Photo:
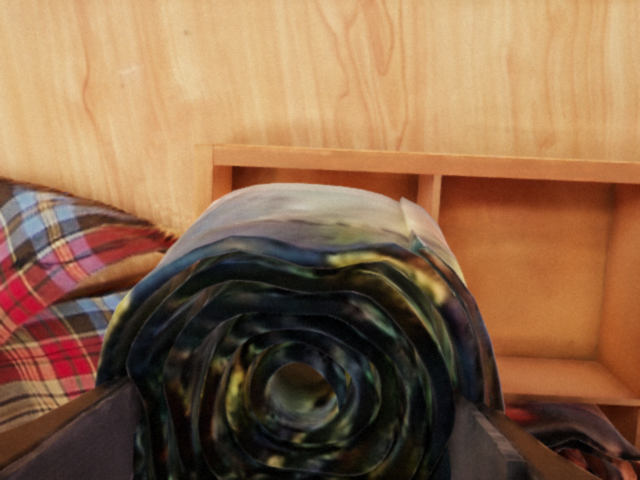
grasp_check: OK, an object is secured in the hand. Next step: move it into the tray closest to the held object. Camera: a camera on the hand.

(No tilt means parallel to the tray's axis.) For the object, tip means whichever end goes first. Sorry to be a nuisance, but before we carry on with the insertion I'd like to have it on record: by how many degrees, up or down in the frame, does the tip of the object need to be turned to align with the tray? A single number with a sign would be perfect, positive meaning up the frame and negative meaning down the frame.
-8°
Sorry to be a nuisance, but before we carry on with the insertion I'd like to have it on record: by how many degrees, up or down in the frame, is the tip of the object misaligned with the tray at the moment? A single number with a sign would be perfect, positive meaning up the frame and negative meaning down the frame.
+8°
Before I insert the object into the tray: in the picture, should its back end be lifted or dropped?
Lifted
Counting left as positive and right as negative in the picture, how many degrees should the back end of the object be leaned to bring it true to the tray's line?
-2°
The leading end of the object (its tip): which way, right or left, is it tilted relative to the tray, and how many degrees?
Right, 2°
